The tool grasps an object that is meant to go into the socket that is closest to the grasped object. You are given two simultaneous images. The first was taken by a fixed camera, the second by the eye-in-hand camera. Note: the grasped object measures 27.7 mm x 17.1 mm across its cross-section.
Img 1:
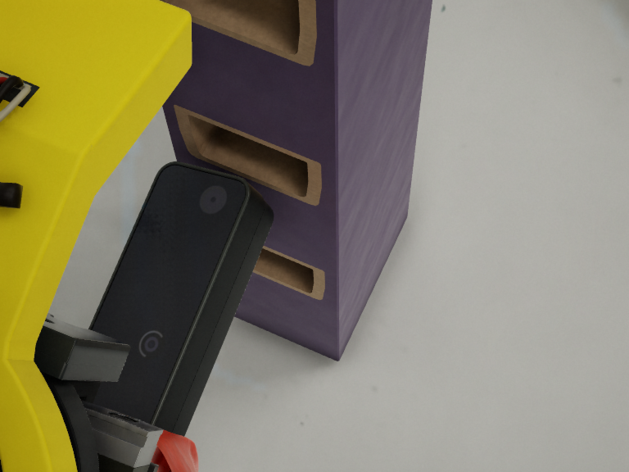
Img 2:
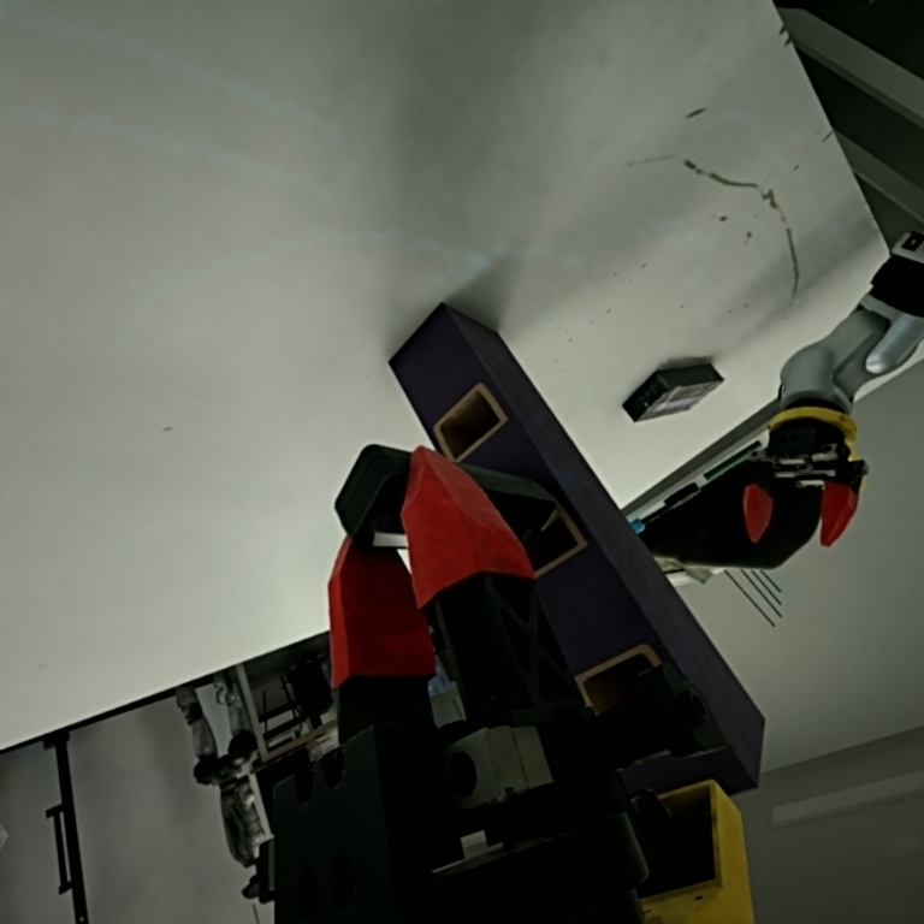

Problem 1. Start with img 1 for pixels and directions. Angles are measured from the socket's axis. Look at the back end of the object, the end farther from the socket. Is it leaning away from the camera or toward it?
Away
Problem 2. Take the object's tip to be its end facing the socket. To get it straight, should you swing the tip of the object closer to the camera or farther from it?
farther
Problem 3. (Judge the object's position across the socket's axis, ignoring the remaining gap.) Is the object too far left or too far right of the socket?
left
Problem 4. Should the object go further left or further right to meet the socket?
right
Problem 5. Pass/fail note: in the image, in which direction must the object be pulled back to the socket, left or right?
Right
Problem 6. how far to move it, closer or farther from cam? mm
closer, 11.3 mm
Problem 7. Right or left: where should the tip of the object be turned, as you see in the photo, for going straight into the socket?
right
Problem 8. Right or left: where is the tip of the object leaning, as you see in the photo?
left
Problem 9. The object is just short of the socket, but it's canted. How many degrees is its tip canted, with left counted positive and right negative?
+5°
